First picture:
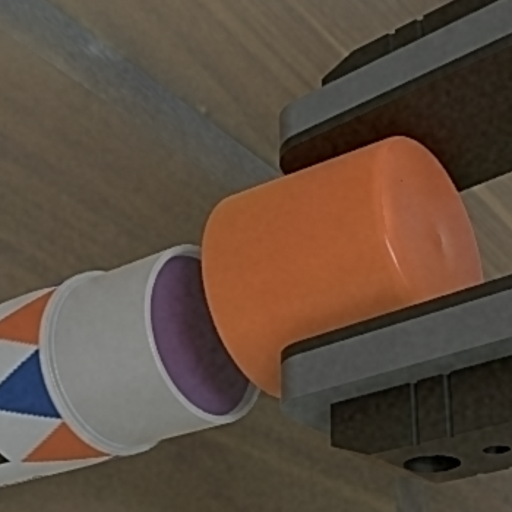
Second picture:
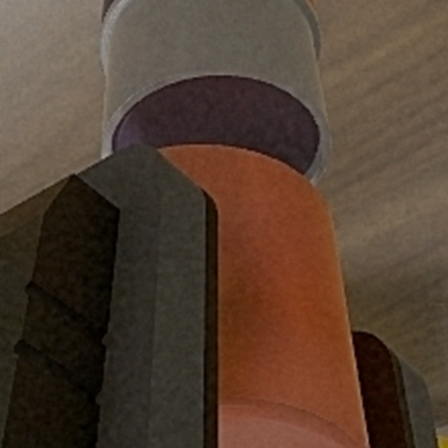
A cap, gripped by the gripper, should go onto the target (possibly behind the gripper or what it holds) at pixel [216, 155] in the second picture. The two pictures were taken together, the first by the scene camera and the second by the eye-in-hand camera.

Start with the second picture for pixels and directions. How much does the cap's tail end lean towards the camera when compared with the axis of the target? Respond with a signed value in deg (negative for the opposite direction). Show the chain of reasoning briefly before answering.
Leading end at [196, 243]
10 mm back along its center line: [199, 329]
If it were straight, that would be at [198, 331]
The difference has a component of 2.2 px nearer to the camera
At about 6.34 px/mm, that's 2.2 / 6.34 = 0.3 mm
Its tail end leans asin(0.3 / 10) = 2° that way, so its leading end points further from the camera
Answer: 2
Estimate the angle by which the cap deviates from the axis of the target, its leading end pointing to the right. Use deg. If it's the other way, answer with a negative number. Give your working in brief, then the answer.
Leading end at [196, 243]
10 mm back along its center line: [199, 329]
If it were straight, that would be at [198, 331]
The difference has a component of 0.7 px to the right
At about 11.09 px/mm, that's 0.7 / 11.09 = 0.1 mm
Its tail end leans asin(0.1 / 10) = 1° that way, so its leading end points to the left
Answer: -1
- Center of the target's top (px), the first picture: [209, 332]
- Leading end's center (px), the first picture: [267, 296]
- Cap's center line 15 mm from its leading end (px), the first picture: [367, 263]
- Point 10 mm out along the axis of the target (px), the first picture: [268, 314]
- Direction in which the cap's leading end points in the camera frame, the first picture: [-0.84, 0.24, 0.48]
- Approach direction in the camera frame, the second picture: [-0.05, -0.64, 0.77]
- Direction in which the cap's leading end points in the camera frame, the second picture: [-0.05, -0.61, 0.79]
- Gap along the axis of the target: 11.4 mm
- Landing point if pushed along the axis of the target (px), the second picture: [193, 157]
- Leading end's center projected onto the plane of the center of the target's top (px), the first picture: [199, 318]
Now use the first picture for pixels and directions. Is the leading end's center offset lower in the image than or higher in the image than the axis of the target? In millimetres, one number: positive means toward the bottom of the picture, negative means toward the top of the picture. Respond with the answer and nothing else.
-2.2
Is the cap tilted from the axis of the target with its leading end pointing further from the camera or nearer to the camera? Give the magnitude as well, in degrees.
2° nearer
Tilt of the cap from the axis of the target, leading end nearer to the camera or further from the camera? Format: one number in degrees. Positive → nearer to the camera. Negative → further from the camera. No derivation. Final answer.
2
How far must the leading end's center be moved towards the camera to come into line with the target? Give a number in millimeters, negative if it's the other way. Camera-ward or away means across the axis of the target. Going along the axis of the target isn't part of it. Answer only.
-1.2
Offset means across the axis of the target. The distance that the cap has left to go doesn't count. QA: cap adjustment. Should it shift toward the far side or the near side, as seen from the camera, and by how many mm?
Far side, 1.2 mm
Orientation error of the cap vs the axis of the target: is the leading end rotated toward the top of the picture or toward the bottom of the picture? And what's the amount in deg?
0°
